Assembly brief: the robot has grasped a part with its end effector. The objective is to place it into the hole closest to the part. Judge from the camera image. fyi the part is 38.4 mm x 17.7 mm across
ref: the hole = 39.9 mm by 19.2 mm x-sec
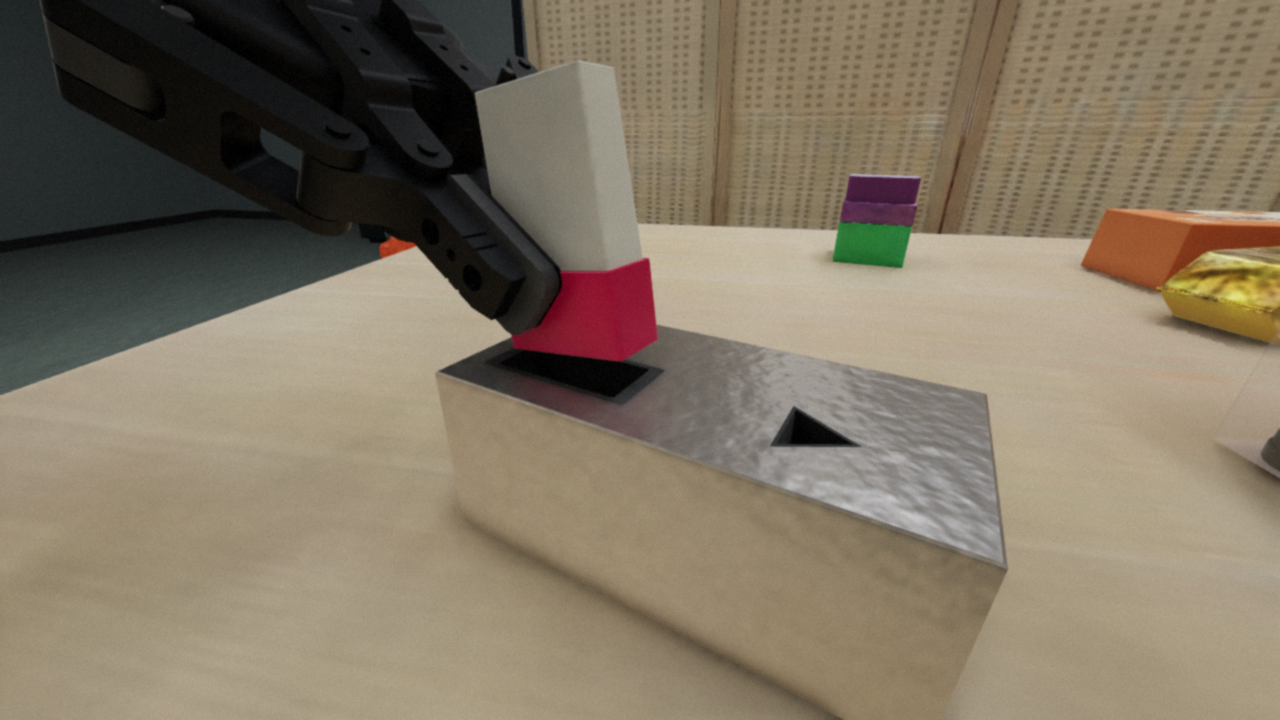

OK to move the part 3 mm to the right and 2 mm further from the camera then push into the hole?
Not yet. That move goes the wrong way. Tilt the part's upper end 6 degrees to the right and 6 degrees nearer to the camera, pivoting on its lower end. Twist it 3 degrees anticlockwise, as seen from its upper end. Shift the part 3 mm to the left and 2 mm further from the camera. Then push it straight in.
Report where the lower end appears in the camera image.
x=583, y=344
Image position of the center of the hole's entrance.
x=573, y=366
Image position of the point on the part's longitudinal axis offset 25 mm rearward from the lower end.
x=569, y=253
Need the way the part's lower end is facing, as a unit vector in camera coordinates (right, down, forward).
[0.11, 0.93, 0.34]
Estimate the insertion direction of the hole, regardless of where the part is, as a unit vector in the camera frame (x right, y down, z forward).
[0.00, 0.91, 0.42]
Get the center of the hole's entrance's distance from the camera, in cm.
14.2 cm
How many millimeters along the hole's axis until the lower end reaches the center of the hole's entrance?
8 mm
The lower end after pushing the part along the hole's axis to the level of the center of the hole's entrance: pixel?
x=585, y=369
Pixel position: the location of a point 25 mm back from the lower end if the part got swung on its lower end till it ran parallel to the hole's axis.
x=579, y=254
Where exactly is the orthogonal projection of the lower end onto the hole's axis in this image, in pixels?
x=571, y=341
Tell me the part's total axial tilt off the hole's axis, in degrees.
9
